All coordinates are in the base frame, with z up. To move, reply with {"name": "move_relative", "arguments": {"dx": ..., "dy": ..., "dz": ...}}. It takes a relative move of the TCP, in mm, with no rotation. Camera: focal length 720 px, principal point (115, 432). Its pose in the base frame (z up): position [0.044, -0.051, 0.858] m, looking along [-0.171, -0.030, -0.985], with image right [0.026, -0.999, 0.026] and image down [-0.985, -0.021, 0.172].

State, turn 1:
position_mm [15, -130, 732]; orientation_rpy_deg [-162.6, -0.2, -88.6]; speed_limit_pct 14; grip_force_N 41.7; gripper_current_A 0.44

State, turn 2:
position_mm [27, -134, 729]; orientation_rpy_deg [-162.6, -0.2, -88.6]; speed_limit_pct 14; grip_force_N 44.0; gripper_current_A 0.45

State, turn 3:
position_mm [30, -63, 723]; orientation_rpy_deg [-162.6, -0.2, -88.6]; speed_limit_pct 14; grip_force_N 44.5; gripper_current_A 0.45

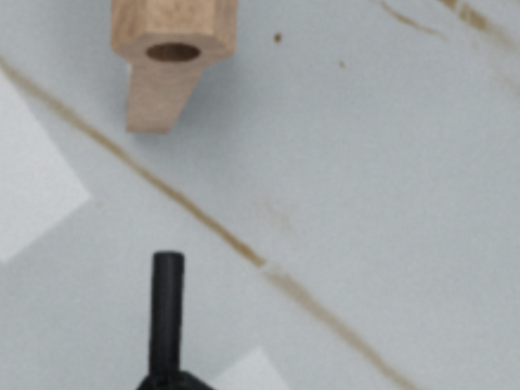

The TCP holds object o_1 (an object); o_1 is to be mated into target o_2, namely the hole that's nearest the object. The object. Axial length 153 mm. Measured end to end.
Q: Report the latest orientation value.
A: [-162.6, -0.2, -88.6]
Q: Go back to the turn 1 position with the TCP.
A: {"name": "move_relative", "arguments": {"dx": -15, "dy": -67, "dz": 9}}
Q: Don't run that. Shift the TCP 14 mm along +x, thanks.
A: {"name": "move_relative", "arguments": {"dx": 14, "dy": 0, "dz": 0}}
